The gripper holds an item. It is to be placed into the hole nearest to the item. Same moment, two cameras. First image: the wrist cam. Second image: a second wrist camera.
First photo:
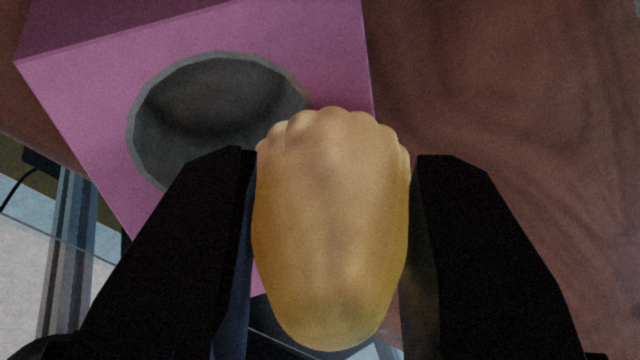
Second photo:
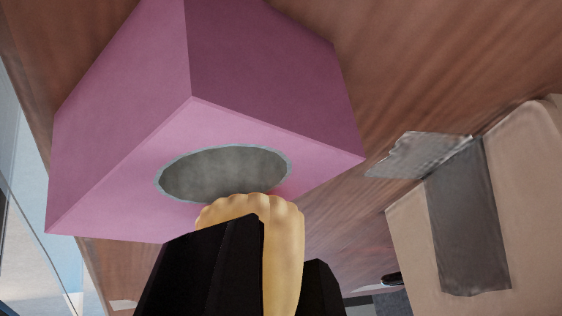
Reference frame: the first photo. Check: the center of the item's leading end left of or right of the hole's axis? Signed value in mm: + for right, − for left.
17.2
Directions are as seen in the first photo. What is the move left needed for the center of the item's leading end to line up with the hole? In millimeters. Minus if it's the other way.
17.2
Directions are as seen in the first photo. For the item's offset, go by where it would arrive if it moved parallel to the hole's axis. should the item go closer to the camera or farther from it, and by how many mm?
closer to the camera, 11.2 mm
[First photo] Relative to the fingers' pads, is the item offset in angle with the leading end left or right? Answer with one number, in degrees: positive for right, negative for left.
0
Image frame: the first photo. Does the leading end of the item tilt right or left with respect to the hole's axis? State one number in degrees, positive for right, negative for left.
14
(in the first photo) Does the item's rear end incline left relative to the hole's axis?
Yes
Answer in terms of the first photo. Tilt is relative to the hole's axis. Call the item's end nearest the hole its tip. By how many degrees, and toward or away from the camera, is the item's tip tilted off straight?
6 degrees, away from the camera.
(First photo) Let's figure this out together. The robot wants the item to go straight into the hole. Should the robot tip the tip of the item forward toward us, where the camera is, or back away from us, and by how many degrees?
Forward toward us, 6 degrees.
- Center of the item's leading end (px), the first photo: (328, 172)
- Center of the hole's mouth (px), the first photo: (223, 135)
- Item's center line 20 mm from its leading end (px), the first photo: (328, 247)
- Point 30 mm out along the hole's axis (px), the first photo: (246, 259)
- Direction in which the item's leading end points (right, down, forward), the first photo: [0.01, -0.63, 0.77]
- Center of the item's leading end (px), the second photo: (250, 222)
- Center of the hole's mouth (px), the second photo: (224, 177)
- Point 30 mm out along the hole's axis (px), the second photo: (238, 297)
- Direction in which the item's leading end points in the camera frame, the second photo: [-0.06, -0.75, 0.66]
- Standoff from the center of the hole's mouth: 5.8 mm
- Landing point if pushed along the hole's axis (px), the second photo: (248, 203)
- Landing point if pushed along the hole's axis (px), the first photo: (321, 153)
